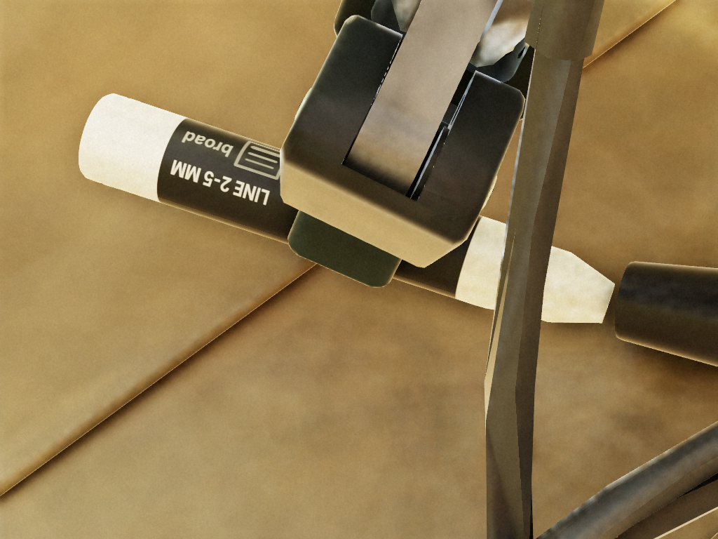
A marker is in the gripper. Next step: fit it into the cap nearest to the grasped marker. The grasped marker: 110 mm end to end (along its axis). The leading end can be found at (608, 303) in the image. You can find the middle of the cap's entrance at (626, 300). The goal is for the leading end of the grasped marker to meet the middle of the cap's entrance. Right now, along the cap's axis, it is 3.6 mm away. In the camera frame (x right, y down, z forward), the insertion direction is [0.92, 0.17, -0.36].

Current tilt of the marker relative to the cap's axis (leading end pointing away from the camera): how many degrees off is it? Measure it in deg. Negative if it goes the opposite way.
11
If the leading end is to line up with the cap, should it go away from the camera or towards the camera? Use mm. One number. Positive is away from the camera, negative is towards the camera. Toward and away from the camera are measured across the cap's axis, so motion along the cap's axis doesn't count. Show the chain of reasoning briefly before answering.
Leading end at (608, 303), cap at (626, 300)
Gap along the axis ≈ 3.6 mm
Pushed straight in, it lands at (626, 306)
Its miss has a component of 1.6 px away from the camera
Scale that way ≈ 1.01 px/mm
Offset = 1.6 / 1.01 = 1.6 mm
Answer: -1.6
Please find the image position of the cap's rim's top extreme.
(632, 262)
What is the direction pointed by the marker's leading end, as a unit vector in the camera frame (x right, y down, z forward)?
[0.94, 0.31, -0.17]
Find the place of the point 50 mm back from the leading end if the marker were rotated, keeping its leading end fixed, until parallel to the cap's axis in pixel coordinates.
(372, 260)
